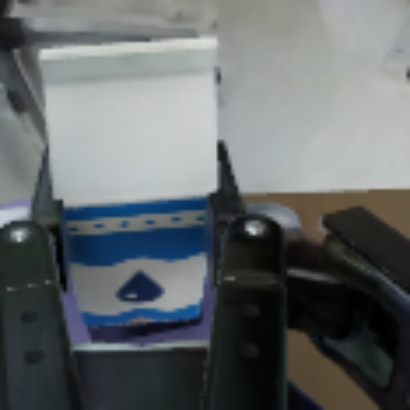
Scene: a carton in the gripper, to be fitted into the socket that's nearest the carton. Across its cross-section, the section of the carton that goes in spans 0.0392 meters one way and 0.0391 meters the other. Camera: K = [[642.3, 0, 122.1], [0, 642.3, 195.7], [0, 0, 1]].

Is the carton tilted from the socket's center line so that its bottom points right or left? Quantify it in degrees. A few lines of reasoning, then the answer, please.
Bottom at (138, 273)
50 mm back along its center line: (135, 194)
If it were straight, that would be at (147, 203)
The difference has a component of 13.5 px left
At about 3.54 px/mm, that's 13.5 / 3.54 = 3.8 mm
Its upper end leans asin(3.8 / 50) = 4° that way, so its bottom points right
Answer: 4° right

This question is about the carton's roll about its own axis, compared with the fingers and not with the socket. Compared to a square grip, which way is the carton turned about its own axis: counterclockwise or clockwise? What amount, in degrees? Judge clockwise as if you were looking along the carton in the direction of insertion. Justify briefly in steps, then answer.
Across its bottom, its midline runs from (84, 277) to (191, 269)
Square in the fingers, that would run from (84, 275) to (192, 271)
So it's rolled about 3° counterclockwise
Answer: 3° counterclockwise

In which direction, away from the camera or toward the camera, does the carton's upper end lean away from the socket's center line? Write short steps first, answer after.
If it were straight, the carton would be seen about 23° from end-on
It's seen about 26° from end-on
Its upper end leans 26 - 23 = 3° away from the camera, so its bottom points toward the camera
Answer: away

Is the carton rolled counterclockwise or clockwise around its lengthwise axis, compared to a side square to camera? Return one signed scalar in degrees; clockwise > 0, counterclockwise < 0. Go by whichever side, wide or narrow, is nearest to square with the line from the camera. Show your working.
Across its bottom, its midline runs from (84, 277) to (191, 269)
Square to the camera, that would run from (84, 275) to (192, 271)
So it's rolled about 2° counterclockwise
Answer: -2

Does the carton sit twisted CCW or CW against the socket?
It sits twisted 8° CW.

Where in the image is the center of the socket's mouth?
(136, 281)

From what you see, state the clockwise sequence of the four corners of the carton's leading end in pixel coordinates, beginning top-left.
(82, 231), (185, 223), (199, 320), (86, 329)

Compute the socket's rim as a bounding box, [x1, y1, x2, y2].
[72, 223, 205, 346]

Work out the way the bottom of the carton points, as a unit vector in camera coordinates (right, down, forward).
[0.04, 0.55, 0.84]

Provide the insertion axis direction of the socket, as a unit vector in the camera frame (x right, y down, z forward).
[-0.03, 0.50, 0.87]

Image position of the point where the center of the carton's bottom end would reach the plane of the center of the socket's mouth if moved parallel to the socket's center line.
(136, 286)
